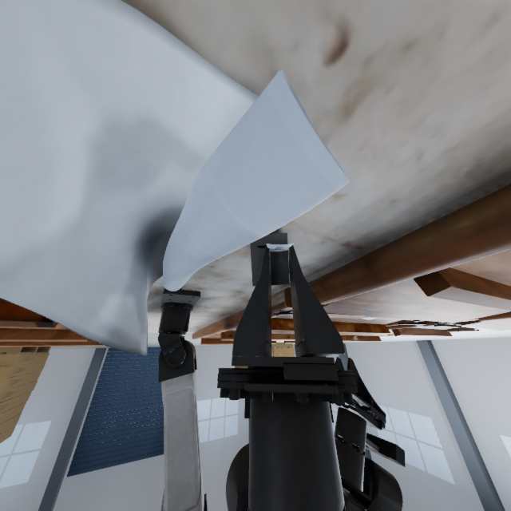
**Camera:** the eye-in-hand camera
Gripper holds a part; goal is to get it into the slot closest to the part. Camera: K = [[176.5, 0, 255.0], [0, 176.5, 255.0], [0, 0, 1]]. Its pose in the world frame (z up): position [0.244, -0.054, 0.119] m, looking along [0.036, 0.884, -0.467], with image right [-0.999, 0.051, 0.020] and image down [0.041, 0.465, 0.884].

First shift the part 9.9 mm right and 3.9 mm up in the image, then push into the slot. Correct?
Not yet. That move goes the wrong way. Swing the part's back end 3 deg right and 9 deg down in the image, pivoting on its leading end. Move the part 9.9 mm left and 3.9 mm up in the image. Then slide it straight in.

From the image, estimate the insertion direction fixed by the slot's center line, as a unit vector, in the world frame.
[-0.01, 0.85, -0.52]

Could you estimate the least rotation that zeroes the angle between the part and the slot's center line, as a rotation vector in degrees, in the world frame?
[-9, -1, -2]
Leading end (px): (278, 251)
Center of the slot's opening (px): (267, 246)
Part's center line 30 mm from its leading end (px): (280, 246)
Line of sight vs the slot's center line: 2 deg
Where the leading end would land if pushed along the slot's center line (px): (278, 251)
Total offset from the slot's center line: 10.7 mm
